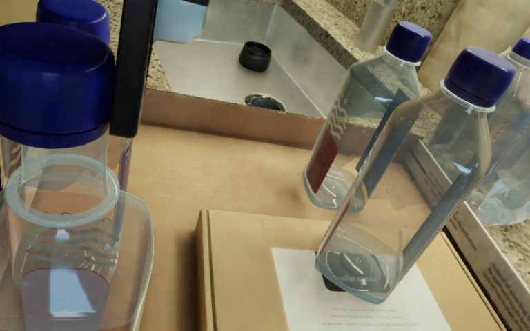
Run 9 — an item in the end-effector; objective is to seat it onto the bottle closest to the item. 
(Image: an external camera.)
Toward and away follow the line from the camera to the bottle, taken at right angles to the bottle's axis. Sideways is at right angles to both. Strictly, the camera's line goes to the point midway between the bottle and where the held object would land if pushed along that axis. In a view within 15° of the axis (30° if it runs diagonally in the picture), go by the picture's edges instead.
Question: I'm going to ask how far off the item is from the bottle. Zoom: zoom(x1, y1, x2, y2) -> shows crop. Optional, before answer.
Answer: zoom(0, 0, 230, 230)
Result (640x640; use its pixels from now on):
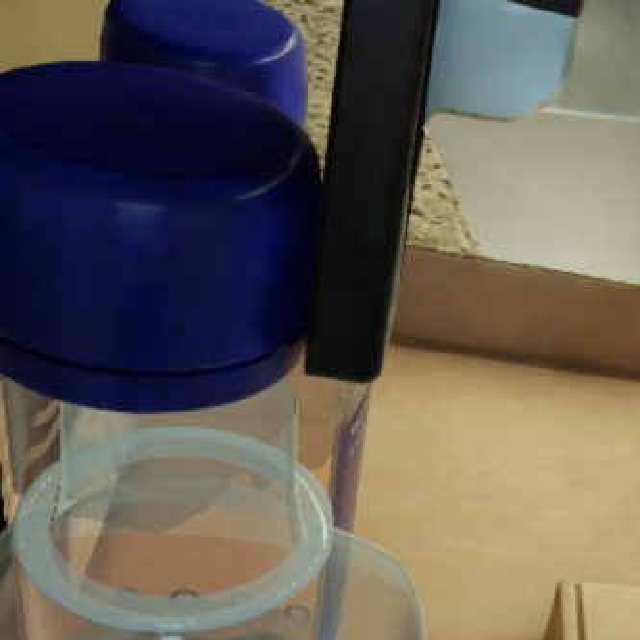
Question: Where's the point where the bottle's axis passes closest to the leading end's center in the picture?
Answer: [183, 317]
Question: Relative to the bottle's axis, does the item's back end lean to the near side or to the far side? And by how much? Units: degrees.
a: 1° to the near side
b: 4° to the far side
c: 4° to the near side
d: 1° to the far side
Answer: b
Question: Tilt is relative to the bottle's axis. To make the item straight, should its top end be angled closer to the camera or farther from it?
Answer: It should be angled closer to the camera.
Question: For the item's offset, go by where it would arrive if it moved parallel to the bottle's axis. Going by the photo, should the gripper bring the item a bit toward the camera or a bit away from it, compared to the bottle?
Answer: A bit away from the camera, 2.5 mm.
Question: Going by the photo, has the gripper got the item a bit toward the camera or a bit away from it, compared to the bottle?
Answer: A bit toward the camera, 2.5 mm.
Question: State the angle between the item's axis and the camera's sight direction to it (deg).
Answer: 59
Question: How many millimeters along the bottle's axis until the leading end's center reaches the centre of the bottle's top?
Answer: 9.7 mm
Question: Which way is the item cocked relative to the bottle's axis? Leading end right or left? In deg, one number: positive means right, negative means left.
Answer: -1
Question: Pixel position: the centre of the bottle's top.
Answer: [182, 393]
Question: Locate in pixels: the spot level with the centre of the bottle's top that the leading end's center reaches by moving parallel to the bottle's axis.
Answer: [146, 407]
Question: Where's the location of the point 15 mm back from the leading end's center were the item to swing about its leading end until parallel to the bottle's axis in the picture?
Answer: [143, 195]
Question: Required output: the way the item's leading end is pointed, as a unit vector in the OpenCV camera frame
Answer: [-0.28, 0.80, 0.53]
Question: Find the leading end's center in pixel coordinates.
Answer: [145, 330]
